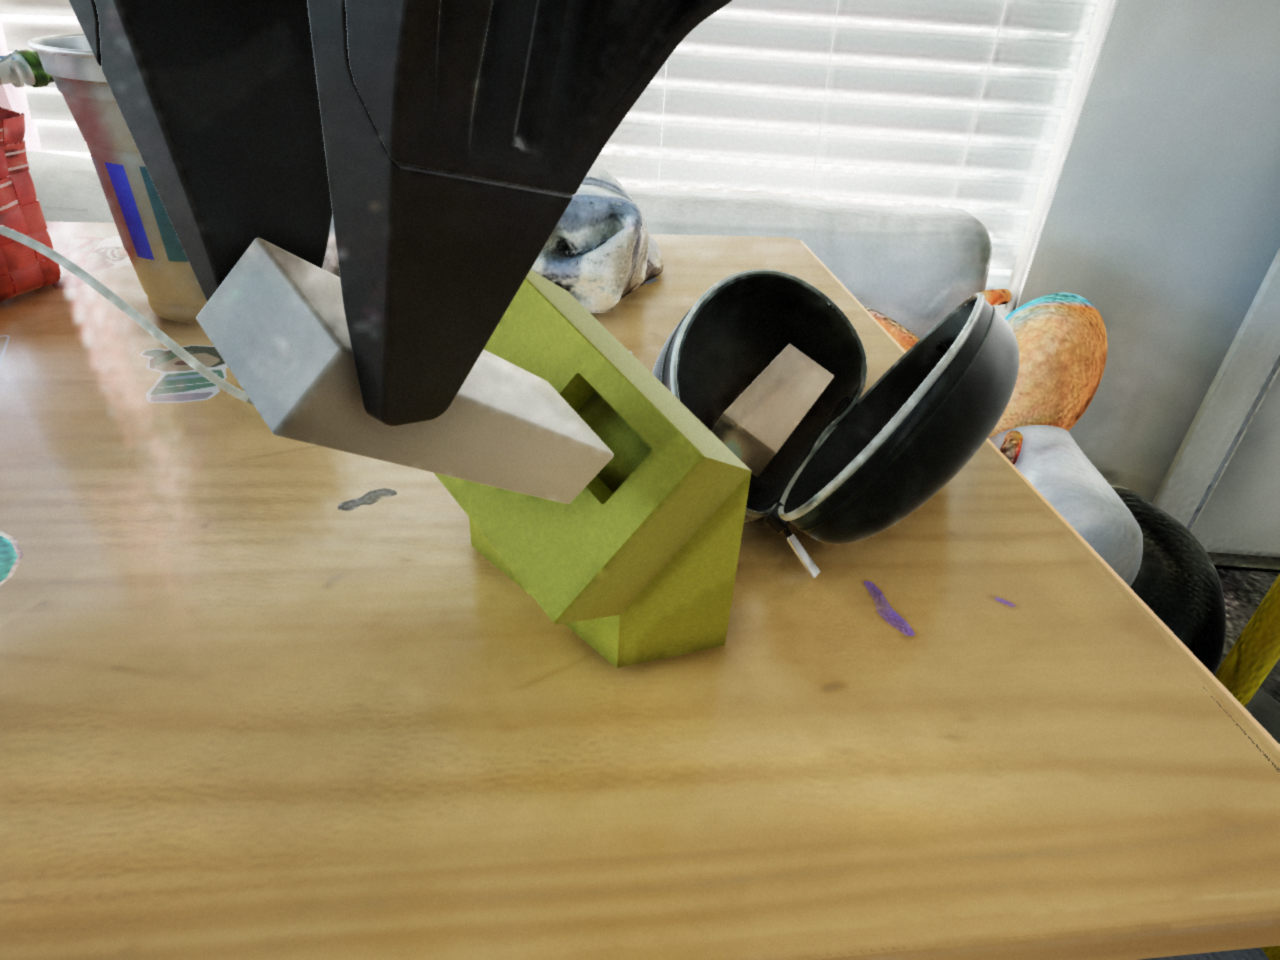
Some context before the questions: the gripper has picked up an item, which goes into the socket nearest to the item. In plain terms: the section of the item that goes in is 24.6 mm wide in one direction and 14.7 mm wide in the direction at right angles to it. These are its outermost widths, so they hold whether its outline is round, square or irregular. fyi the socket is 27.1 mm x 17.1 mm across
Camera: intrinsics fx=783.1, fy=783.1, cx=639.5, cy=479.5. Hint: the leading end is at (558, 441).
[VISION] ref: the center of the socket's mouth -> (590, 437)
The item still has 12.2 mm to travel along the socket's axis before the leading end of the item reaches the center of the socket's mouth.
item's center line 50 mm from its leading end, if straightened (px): (388, 401)

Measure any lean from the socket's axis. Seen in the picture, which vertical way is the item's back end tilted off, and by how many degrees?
Up, 4°

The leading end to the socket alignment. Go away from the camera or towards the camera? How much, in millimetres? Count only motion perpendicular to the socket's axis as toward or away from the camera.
towards, 0.2 mm

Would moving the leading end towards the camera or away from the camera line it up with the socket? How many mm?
towards, 0.2 mm
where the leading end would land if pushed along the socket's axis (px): (586, 448)

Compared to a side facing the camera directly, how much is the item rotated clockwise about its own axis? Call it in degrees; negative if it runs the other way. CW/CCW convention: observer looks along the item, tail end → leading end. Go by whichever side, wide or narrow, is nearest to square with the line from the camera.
25
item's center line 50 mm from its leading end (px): (396, 382)
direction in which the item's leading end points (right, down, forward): [0.41, 0.14, 0.90]

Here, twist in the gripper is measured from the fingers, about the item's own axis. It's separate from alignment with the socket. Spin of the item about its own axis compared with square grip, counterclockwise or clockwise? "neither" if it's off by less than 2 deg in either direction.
clockwise

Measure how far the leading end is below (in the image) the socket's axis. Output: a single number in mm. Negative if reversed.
2.6

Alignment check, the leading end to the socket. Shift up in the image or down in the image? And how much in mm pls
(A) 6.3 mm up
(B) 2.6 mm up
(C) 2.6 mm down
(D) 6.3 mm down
B
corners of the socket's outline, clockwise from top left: (577, 371), (652, 449), (603, 506), (532, 426)
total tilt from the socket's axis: 4 deg
